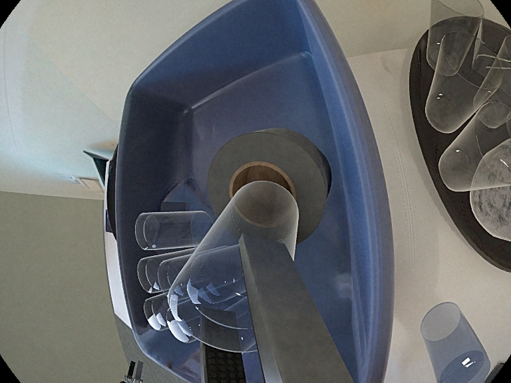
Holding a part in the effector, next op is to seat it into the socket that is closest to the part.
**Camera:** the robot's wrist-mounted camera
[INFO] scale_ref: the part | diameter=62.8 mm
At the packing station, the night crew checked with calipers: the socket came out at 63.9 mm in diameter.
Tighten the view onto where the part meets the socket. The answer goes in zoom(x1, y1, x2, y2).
zoom(100, 110, 360, 370)
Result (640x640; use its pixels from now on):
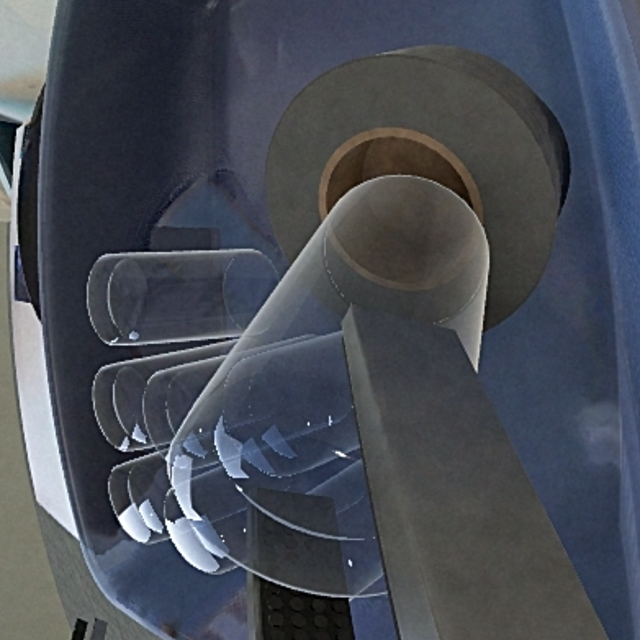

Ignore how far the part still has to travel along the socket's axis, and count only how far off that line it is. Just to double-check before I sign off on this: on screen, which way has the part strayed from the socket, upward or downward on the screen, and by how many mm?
Downward, 7 mm

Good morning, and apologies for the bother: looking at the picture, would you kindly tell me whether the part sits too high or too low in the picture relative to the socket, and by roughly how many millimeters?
Too low, by 7 mm

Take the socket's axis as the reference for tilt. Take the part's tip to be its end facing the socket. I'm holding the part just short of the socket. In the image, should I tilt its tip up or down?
Up

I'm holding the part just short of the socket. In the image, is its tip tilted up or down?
Down

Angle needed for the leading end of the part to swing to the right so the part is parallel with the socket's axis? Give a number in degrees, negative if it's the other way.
10.2

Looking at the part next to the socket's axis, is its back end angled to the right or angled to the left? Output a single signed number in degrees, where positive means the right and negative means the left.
10.2

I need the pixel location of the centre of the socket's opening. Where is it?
(396, 213)

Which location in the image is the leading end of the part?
(403, 256)

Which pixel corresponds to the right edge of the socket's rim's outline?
(473, 224)

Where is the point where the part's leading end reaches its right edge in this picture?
(488, 263)

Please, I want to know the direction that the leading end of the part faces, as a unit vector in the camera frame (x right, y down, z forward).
[0.19, -0.30, 0.93]

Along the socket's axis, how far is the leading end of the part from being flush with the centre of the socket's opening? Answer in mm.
21 mm

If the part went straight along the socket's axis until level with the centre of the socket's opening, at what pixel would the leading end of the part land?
(420, 233)

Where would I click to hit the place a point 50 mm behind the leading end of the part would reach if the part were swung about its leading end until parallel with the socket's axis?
(347, 329)
